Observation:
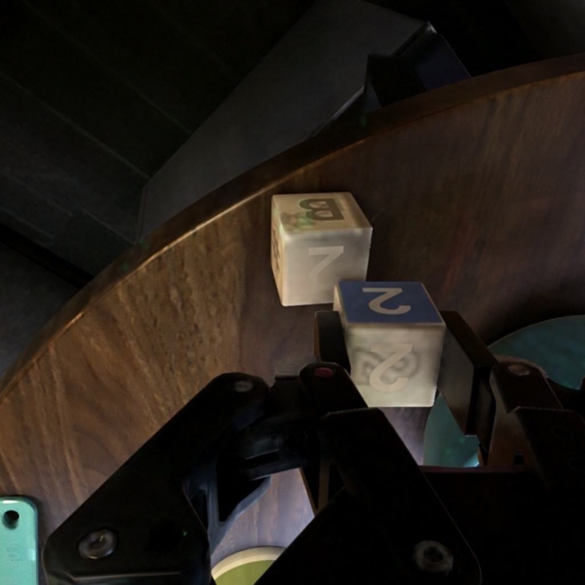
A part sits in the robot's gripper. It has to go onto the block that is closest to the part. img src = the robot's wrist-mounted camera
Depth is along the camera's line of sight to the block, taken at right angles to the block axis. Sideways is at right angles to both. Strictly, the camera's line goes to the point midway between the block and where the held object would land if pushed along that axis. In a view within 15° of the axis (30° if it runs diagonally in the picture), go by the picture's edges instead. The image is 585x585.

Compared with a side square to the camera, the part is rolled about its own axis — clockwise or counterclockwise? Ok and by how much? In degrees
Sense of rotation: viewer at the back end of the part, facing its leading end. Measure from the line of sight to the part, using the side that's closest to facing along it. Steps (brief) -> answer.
Across its leading end, its midline runs from (332, 319) to (417, 319)
Square to the camera, that would run from (334, 332) to (416, 306)
So it's rolled about 21° clockwise
Answer: clockwise, 21 deg
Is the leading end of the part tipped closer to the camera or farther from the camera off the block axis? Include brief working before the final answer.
Leading end at (374, 319)
20 mm back along its center line: (385, 350)
If it were straight, that would be at (393, 357)
The difference has a component of 8.3 px closer to the camera
At about 2.29 px/mm, that's 8.3 / 2.29 = 3.6 mm
Its back end leans asin(3.6 / 20) = 10° that way, so its leading end points farther from the camera
Answer: farther
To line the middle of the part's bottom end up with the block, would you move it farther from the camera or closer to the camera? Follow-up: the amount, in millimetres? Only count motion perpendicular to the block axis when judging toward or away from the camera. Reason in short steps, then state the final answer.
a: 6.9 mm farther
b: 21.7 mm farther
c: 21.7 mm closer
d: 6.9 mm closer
Leading end at (374, 319), block at (326, 268)
Gap along the axis ≈ 8.7 mm
Pushed straight on, it lands at (367, 304)
Its miss has a component of 50.0 px farther from the camera
Scale that way ≈ 2.3 px/mm
Offset = 50.0 / 2.3 = 21.7 mm
Answer: c
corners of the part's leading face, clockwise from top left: (334, 280), (422, 280), (412, 355), (329, 355)
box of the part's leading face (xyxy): [329, 280, 422, 355]
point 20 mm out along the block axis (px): (340, 302)
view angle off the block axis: 34 deg
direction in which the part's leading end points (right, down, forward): [-0.03, -0.44, 0.90]
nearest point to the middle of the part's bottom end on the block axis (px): (332, 282)
